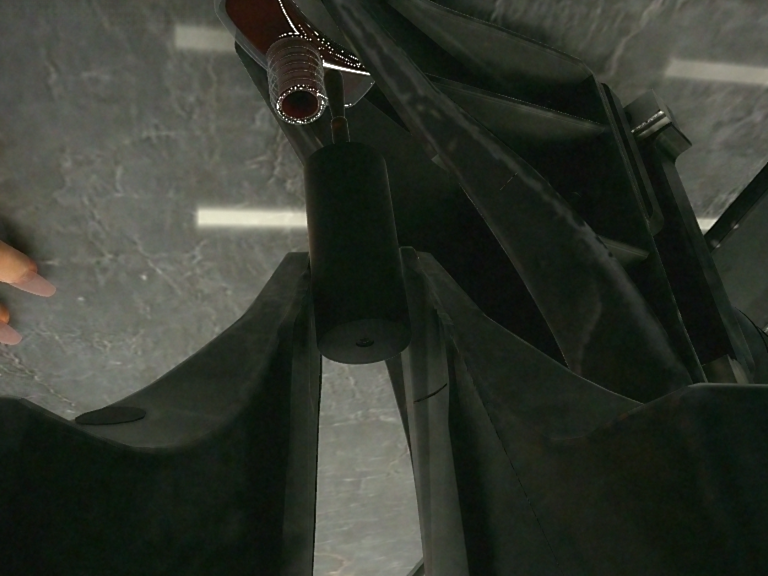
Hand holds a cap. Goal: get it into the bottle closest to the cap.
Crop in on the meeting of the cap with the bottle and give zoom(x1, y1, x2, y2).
zoom(210, 0, 460, 250)
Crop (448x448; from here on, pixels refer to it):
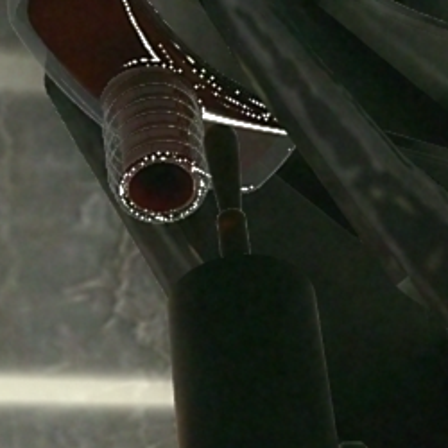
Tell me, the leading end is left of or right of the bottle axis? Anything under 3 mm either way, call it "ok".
Right
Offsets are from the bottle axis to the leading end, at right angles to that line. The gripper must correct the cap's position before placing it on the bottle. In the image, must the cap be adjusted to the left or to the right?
To the left
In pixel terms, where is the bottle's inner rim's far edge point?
(164, 211)
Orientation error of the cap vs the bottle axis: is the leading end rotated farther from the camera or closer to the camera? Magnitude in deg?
Closer, 1°
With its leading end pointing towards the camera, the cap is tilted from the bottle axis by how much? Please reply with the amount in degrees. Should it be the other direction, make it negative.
+1
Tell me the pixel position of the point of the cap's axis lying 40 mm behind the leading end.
(253, 424)
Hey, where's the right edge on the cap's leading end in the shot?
(237, 131)
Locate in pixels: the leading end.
(219, 133)
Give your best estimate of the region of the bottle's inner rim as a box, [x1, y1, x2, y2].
[128, 163, 193, 212]
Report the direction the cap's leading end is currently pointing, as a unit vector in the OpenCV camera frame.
[-0.11, -0.84, 0.54]
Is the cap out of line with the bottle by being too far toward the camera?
Yes
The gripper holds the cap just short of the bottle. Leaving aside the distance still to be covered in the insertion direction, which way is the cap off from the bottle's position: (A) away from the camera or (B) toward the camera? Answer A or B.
B
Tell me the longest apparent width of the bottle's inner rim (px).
64 px
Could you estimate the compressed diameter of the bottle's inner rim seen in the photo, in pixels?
48 px
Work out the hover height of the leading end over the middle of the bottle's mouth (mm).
0.4 mm
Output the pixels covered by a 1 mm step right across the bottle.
8.8
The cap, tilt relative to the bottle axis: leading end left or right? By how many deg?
Right, 1°
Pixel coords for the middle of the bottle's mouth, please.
(161, 188)
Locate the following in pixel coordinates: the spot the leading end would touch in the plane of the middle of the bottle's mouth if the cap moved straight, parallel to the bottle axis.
(219, 130)
